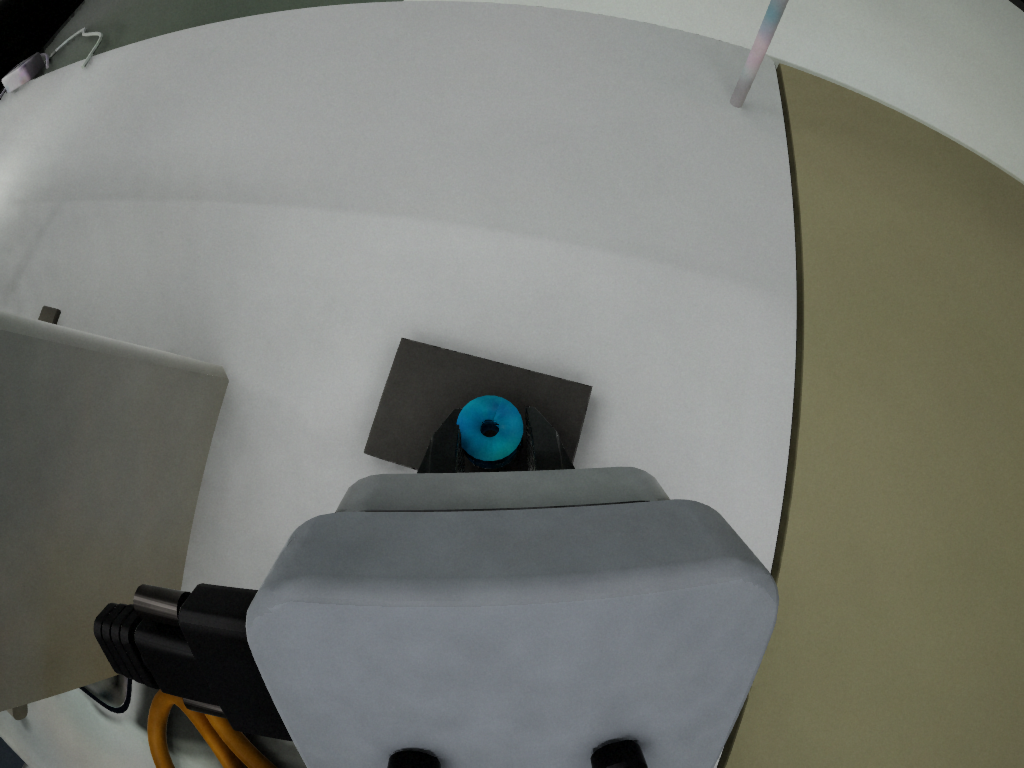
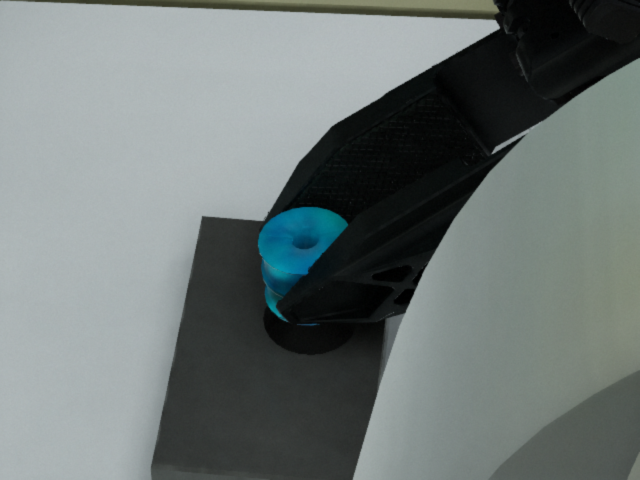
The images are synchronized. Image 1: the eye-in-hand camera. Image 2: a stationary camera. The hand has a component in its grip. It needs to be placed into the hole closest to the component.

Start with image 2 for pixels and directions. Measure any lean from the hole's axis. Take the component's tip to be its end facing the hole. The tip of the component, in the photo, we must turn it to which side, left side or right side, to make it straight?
left
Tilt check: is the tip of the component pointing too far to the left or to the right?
right
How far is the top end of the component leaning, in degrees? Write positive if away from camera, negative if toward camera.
+3°
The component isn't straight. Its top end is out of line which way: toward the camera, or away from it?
away
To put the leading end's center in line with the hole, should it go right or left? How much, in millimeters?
Left, 0.1 mm
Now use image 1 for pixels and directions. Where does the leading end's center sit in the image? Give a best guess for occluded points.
(490, 438)
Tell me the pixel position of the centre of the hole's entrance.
(493, 442)
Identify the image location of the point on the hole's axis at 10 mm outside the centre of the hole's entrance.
(490, 438)
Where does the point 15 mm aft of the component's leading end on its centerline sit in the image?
(489, 428)
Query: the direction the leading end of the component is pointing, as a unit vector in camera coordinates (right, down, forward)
[-0.02, 0.31, 0.95]
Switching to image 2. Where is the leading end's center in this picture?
(310, 291)
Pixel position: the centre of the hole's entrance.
(310, 318)
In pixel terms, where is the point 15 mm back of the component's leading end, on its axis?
(305, 243)
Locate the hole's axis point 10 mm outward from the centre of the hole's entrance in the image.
(310, 289)
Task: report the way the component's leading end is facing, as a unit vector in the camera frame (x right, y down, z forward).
[0.08, 0.71, 0.70]
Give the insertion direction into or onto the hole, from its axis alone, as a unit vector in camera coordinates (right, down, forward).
[0.00, 0.68, 0.73]
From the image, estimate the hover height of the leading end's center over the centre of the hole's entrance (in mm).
9.2 mm
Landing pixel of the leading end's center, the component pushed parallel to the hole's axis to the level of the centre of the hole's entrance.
(311, 318)
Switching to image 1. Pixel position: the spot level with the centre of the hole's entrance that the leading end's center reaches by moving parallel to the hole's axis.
(492, 442)
